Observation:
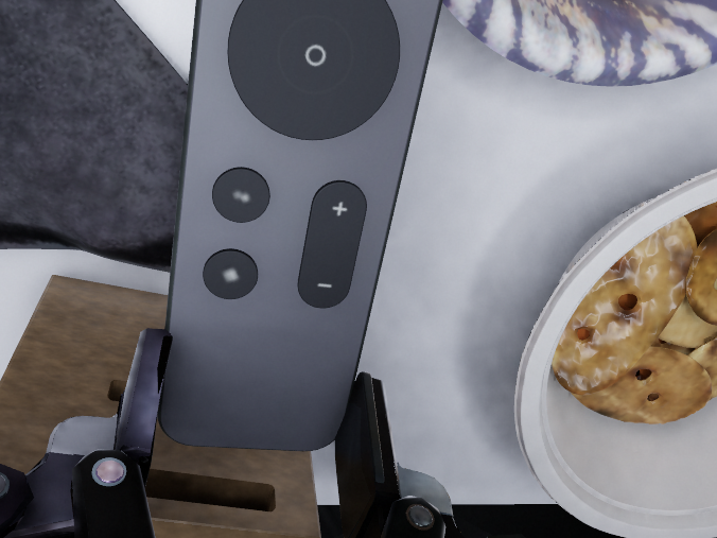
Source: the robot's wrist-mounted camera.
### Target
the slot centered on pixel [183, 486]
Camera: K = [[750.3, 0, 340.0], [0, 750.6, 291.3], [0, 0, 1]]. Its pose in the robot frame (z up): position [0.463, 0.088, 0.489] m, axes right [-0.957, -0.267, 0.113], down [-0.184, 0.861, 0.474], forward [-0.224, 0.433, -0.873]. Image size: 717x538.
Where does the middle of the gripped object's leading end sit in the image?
x=246, y=442
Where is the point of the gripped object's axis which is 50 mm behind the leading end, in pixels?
x=275, y=267
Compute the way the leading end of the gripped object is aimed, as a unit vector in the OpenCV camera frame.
[-0.18, 0.88, 0.44]
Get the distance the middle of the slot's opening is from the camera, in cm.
20.7 cm
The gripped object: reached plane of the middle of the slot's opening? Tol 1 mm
No
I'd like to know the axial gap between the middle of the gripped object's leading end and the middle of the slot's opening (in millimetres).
17.1 mm
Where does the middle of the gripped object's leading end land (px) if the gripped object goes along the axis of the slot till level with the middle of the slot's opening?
x=233, y=492
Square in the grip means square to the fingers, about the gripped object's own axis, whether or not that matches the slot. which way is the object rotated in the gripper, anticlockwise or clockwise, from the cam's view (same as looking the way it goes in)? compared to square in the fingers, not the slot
anticlockwise
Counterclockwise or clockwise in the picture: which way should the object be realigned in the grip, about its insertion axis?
clockwise
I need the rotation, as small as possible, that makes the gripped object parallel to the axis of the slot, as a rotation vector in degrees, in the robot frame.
[-1, 0, -5]
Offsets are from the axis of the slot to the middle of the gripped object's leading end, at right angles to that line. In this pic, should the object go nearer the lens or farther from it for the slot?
Nearer
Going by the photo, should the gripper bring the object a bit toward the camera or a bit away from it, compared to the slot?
A bit toward the camera, 2.2 mm.
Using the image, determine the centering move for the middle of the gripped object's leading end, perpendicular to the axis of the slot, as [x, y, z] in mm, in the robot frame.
[13.1, 0.0, 0.4]
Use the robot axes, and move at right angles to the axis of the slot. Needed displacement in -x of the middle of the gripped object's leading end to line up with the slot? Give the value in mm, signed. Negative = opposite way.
-13.1
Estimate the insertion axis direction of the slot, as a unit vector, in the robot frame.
[0.00, 1.00, 0.00]
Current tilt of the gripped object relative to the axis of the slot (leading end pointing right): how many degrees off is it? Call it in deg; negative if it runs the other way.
5
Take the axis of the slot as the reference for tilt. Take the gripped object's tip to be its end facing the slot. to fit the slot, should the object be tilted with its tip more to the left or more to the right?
left
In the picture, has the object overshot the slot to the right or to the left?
It has overshot to the right.
